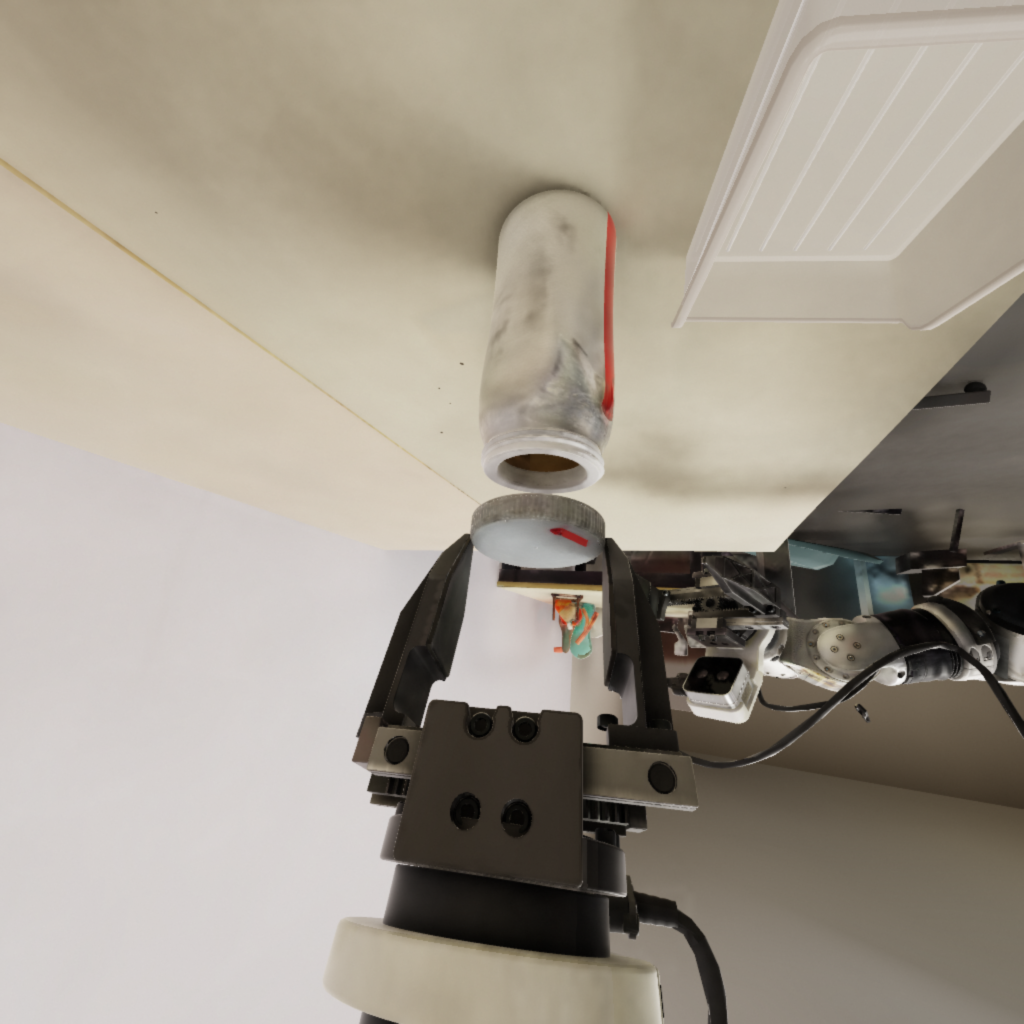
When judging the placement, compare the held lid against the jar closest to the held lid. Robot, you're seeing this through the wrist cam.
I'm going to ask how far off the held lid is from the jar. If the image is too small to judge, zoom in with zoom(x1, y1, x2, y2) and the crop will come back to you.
zoom(380, 340, 630, 590)
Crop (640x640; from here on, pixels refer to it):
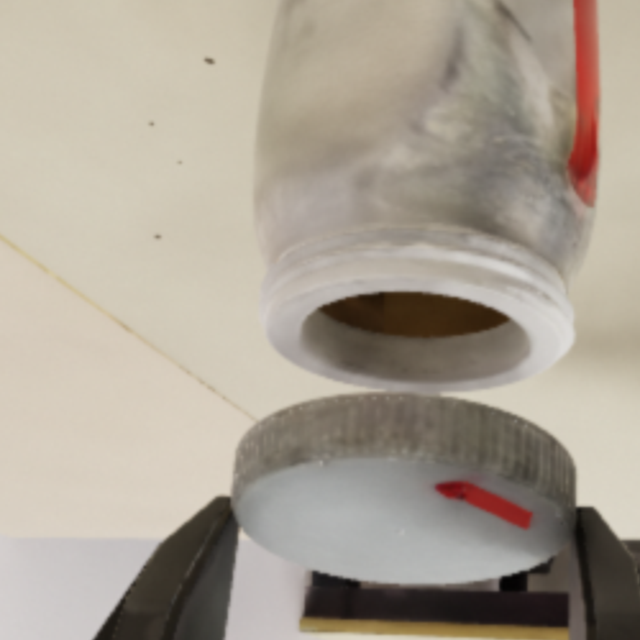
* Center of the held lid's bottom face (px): [403, 473]
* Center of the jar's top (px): [412, 344]
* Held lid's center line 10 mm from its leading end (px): [400, 535]
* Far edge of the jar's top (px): [408, 394]
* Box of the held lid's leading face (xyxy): [235, 390, 576, 536]
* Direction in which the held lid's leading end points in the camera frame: [0.08, -0.89, 0.45]
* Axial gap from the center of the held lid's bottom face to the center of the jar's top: 16 mm
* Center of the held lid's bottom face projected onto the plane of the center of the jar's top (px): [410, 372]
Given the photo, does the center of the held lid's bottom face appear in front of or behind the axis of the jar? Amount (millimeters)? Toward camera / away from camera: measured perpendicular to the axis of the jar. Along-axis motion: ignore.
Behind, 11 mm
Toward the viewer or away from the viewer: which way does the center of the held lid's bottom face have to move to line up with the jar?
Toward
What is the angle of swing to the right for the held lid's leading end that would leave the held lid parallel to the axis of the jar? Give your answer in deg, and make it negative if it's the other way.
0
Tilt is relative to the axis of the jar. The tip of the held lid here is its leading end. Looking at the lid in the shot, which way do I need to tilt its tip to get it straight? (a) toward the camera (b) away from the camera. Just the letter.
a
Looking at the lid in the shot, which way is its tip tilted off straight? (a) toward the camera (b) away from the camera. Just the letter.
b
